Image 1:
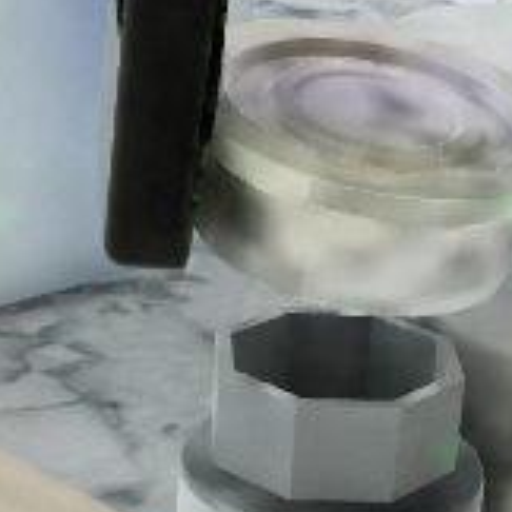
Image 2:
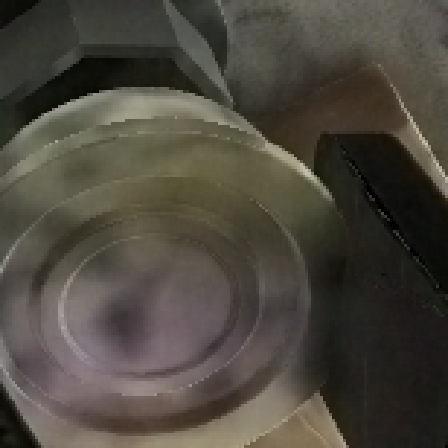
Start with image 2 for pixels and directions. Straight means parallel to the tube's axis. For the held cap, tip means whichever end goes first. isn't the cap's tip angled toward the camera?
no
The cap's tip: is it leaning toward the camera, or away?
away
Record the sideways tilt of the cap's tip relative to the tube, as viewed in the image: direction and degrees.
Right, 3°
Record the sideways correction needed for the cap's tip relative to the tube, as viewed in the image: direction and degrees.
Left, 3°
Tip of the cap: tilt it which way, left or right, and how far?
3° to the left
